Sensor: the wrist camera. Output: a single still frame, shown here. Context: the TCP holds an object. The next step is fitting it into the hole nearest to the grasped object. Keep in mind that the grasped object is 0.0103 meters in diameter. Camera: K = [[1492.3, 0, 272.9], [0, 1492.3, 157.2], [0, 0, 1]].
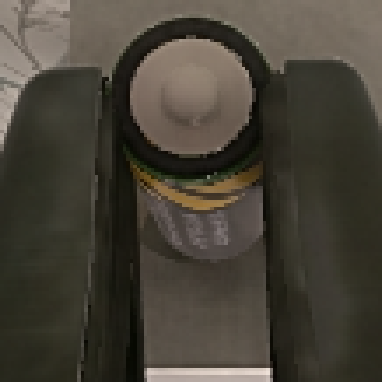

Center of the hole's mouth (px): x=198, y=178
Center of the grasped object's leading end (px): x=212, y=204
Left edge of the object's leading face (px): x=154, y=213
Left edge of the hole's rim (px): x=112, y=192
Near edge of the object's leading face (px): x=221, y=261
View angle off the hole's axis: 17°
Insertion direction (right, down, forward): [0.00, 0.29, 0.96]
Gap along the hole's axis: 1.2 mm
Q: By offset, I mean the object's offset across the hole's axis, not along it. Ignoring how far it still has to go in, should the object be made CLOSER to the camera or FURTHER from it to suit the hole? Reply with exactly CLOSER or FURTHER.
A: FURTHER
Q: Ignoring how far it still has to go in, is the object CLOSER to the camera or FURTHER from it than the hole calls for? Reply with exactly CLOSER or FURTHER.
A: CLOSER
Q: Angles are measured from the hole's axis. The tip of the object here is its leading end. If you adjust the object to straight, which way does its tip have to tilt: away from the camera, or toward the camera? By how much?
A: Toward the camera, 7 degrees
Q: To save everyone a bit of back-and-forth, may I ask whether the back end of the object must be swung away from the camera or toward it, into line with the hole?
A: Away
